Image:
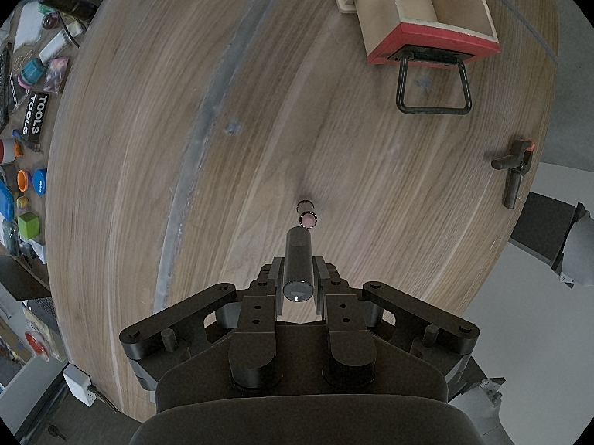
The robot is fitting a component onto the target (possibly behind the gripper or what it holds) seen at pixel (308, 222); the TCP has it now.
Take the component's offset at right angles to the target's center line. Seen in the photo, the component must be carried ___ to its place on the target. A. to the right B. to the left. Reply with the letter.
A
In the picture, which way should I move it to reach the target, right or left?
right
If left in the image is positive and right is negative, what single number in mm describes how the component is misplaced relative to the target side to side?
+9.9 mm
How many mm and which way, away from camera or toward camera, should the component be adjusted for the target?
1.8 mm toward the camera.
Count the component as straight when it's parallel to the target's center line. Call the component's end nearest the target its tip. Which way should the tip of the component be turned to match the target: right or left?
Left
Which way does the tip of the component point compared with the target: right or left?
Right
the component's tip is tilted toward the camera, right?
yes
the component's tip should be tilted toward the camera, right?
no
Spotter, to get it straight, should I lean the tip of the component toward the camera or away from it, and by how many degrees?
Away from the camera, 12.7°
